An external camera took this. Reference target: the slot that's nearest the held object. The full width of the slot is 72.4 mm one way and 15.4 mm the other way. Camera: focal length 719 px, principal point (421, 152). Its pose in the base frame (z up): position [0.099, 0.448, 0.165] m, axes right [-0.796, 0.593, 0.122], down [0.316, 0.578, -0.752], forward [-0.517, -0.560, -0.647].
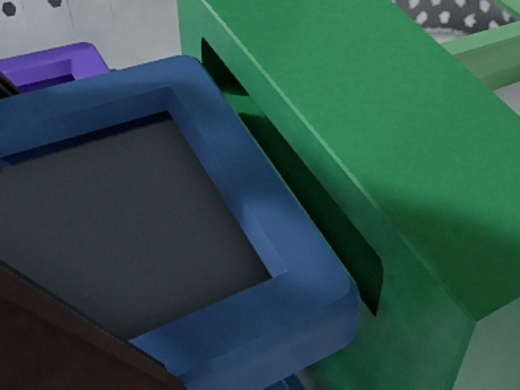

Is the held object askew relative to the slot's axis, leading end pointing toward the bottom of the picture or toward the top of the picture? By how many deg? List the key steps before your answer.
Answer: Leading end at (270, 178)
30 mm back along its center line: (112, 234)
If it were straight, that would be at (113, 236)
The difference has a component of 1.6 px toward the top of the picture
At about 5.76 px/mm, that's 1.6 / 5.76 = 0.3 mm
Its rear end leans asin(0.3 / 30) = 1° that way, so its leading end points toward the bottom of the picture
=> Down, 1°
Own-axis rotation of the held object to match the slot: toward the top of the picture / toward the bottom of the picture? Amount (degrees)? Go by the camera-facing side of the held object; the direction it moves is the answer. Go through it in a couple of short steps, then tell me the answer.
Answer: Across its leading end, its midline runs from (197, 72) to (364, 315)
Matched to the slot, that would run from (197, 76) to (365, 312)
So it's rolled about 2° toward the bottom of the picture
=> Up, 2°
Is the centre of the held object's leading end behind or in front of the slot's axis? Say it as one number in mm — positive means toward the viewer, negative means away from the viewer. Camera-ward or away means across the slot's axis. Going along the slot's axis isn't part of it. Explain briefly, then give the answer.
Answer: Leading end at (270, 178), slot at (279, 161)
Gap along the axis ≈ 3.4 mm
Pushed straight in, it lands at (285, 172)
Its miss has a component of 2.2 px toward the viewer
Scale that way ≈ 1.8 px/mm
Offset = 2.2 / 1.8 = 1.2 mm
=> +1.2
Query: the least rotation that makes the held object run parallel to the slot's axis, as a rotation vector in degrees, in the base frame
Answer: [0, 0, 1]
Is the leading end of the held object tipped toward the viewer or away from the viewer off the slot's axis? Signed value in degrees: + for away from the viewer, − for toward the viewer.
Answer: -1
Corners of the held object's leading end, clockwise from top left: (195, 46), (369, 291), (360, 337), (199, 96)
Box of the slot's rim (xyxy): [199, 32, 386, 318]
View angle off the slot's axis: 70°
